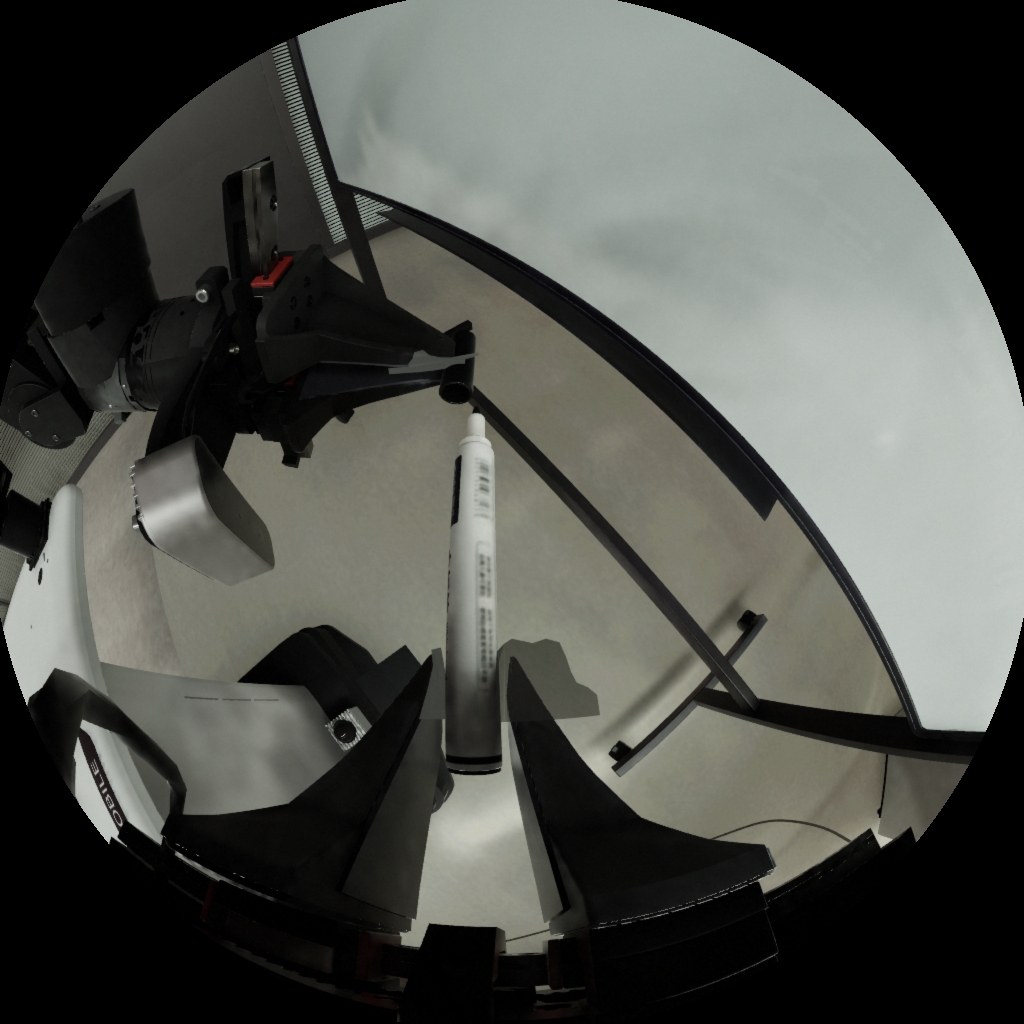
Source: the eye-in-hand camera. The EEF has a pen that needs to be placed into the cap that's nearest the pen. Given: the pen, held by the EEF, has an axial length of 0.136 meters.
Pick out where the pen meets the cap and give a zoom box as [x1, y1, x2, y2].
[410, 350, 530, 470]
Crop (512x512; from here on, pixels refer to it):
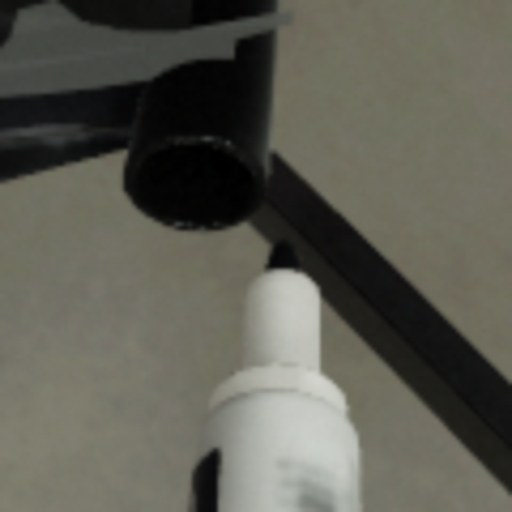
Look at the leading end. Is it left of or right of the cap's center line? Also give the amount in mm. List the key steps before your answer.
Leading end at (284, 242), cap at (194, 186)
Gap along the axis ≈ 0.1 mm
Pushed straight in, it lands at (284, 241)
Its miss has a component of 95.3 px right
Scale that way ≈ 10.04 px/mm
Offset = 95.3 / 10.04 = 9.5 mm
Answer: right, 9.5 mm
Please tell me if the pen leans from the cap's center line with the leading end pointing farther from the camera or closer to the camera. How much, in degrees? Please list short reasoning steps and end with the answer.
If it were straight, the pen would be seen about 50° from end-on
It's seen about 43° from end-on
Its rear end leans 50 - 43 = 7° closer to the camera, so its leading end points farther from the camera
Answer: farther, 7°
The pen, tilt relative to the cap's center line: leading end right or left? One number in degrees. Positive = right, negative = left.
-1
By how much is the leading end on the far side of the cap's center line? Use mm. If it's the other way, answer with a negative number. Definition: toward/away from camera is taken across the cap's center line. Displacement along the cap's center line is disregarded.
+7.2
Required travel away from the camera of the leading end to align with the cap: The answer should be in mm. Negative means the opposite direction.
-7.2
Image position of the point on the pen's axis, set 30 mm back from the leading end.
(275, 471)
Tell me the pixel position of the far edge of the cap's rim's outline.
(192, 225)
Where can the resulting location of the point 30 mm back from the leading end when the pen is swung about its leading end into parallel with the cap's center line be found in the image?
(264, 495)
